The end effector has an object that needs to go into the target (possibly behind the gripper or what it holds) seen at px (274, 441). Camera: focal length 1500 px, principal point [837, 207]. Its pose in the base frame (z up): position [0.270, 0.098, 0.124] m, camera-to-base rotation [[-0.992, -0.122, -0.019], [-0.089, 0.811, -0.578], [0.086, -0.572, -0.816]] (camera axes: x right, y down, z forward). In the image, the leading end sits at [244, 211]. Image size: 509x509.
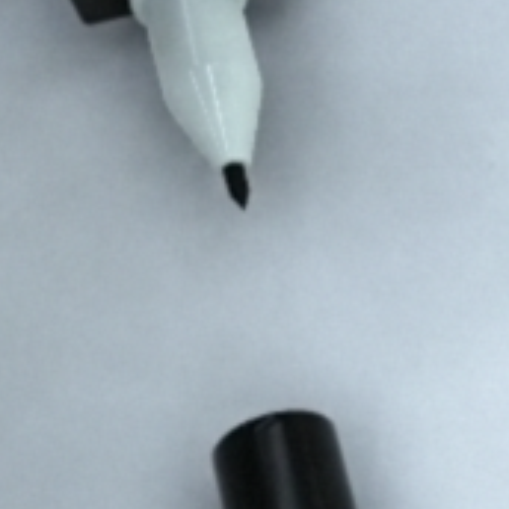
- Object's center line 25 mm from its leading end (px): [192, 6]
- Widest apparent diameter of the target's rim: 111 px
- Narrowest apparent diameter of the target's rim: 51 px
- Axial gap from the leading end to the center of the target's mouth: 22 mm
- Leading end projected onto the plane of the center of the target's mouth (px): [296, 415]

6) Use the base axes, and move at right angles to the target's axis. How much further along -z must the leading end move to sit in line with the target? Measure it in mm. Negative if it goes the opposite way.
+3

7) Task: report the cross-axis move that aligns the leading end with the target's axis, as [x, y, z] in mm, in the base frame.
[2.1, 1.2, -2.9]

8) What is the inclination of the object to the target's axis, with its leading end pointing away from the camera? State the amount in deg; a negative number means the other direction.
+3

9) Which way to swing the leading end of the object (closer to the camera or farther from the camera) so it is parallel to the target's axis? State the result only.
Closer

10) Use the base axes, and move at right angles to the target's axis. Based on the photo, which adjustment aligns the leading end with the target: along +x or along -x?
+x

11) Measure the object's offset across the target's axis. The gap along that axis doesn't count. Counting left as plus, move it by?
2 mm

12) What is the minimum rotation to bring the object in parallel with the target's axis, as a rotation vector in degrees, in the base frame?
[3, 1, 0]

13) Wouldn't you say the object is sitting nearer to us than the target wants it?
Yes

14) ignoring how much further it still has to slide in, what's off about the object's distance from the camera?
it's too close
